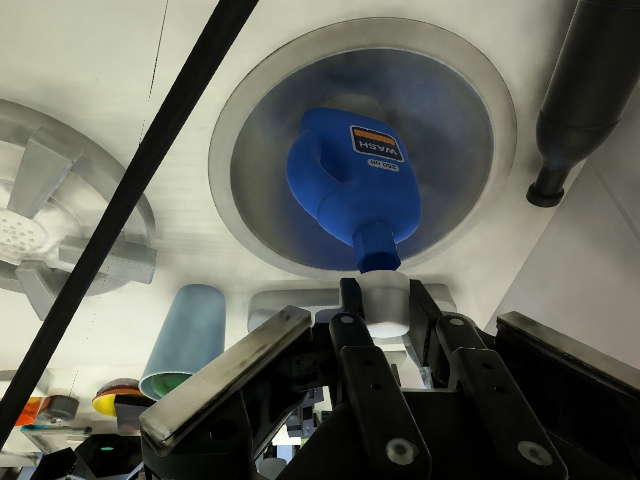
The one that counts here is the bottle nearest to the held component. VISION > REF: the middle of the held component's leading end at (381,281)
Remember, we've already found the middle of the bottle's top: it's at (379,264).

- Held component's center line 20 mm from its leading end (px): (383,324)
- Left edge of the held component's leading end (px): (353,283)
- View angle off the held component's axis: 66°
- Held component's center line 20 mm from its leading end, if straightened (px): (389,318)
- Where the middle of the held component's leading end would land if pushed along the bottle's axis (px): (379,275)
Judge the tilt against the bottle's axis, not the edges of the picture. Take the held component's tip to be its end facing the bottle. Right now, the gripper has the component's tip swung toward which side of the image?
Right
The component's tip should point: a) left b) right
a
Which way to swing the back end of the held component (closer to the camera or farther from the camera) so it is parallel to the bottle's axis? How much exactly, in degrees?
Closer, 13°
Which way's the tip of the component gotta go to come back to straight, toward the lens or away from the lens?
Away
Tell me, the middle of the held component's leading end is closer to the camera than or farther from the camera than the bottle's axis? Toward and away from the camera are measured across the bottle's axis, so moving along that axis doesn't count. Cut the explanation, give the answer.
Farther
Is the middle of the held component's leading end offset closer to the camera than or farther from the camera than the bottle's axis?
Farther
